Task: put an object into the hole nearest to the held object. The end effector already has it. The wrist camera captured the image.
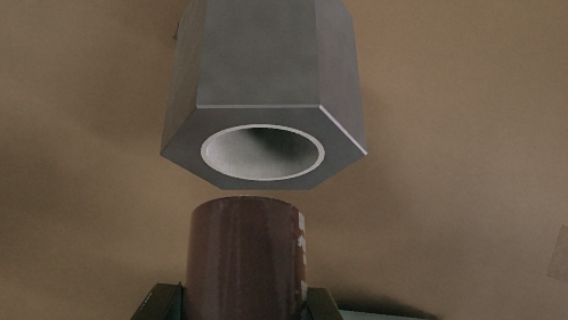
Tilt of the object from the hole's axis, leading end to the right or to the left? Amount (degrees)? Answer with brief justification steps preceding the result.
Leading end at (247, 215)
20 mm back along its center line: (245, 296)
If it were straight, that would be at (244, 297)
The difference has a component of 1.1 px to the right
At about 4.23 px/mm, that's 1.1 / 4.23 = 0.3 mm
Its back end leans asin(0.3 / 20) = 1° that way, so its leading end points to the left
Answer: Left, 1 degree
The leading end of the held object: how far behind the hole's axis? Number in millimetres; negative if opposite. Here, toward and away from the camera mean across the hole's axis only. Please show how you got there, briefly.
Leading end at (247, 215), hole at (262, 155)
Gap along the axis ≈ 18.4 mm
Pushed straight in, it lands at (250, 152)
Its miss has a component of 2.7 px toward the viewer
Scale that way ≈ 1.61 px/mm
Offset = 2.7 / 1.61 = 1.7 mm
Answer: -1.7
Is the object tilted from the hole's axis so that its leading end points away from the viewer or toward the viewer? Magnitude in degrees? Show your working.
Leading end at (247, 215)
20 mm back along its center line: (245, 296)
If it were straight, that would be at (244, 297)
The difference has a component of 0.2 px toward the viewer
At about 0.81 px/mm, that's 0.2 / 0.81 = 0.2 mm
Its back end leans asin(0.2 / 20) = 1° that way, so its leading end points away from the viewer
Answer: Away, 1 degree
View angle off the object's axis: 70 degrees
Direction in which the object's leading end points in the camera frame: [0.00, -0.84, 0.54]
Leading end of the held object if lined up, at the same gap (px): (261, 218)
